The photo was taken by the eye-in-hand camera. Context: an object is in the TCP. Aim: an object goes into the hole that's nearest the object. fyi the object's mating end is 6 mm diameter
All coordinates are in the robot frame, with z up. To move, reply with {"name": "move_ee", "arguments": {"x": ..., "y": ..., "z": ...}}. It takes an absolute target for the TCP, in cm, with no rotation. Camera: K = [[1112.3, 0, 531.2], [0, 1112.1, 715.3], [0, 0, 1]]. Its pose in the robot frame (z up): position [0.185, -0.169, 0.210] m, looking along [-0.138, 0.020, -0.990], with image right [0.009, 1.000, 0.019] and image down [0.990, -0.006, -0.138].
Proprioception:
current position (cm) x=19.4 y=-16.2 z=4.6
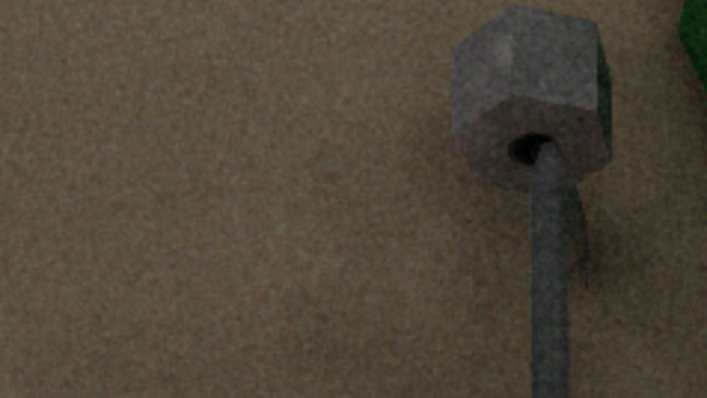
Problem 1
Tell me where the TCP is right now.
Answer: x=19.4 y=-16.2 z=4.6
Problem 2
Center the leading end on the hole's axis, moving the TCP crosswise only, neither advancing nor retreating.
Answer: {"name": "move_ee", "arguments": {"x": 19.4, "y": -16.4, "z": 4.1}}
